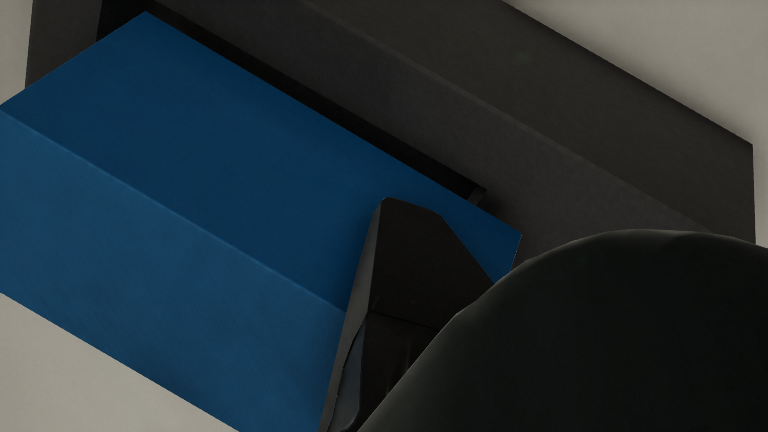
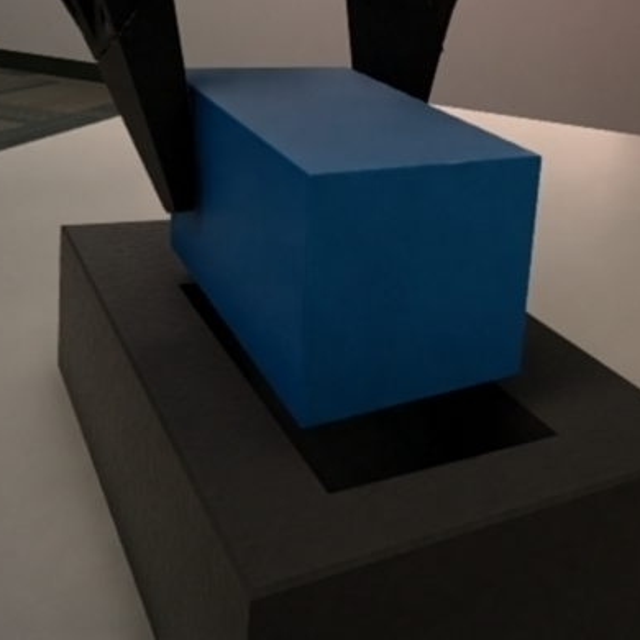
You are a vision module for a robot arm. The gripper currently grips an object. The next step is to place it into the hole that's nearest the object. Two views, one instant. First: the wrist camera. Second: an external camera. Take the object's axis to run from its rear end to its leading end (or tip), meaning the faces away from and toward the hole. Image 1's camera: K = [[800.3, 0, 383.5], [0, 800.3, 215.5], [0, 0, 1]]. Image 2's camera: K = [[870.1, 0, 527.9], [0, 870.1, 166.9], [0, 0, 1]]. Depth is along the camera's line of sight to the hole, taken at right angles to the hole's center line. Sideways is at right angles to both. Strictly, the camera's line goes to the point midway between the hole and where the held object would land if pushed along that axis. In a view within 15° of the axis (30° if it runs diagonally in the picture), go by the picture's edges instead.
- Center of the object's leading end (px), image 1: [298, 195]
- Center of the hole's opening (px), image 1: [267, 157]
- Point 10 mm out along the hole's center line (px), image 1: [245, 185]
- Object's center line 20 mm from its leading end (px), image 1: [254, 254]
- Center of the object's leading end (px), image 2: [325, 303]
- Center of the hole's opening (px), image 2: [346, 351]
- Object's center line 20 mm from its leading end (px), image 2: [328, 207]
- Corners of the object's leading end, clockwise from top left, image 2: [170, 246], [339, 226], [520, 374], [301, 430]
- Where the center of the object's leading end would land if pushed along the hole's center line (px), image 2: [322, 331]
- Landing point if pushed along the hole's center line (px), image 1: [310, 178]

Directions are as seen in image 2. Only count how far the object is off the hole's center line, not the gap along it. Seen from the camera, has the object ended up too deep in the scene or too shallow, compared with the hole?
Too deep

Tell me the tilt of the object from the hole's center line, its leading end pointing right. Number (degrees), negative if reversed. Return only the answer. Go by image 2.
3

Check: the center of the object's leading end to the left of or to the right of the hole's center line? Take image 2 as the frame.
Left

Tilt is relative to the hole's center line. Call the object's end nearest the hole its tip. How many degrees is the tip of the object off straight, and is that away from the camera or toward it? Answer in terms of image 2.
2°, away from the camera

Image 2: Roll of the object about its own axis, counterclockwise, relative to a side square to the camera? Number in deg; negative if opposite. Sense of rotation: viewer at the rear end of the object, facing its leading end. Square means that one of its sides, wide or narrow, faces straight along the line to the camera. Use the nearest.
23

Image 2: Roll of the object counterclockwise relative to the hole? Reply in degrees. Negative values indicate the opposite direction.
-1

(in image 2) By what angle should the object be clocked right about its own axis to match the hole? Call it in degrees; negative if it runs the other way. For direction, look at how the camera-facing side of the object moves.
1
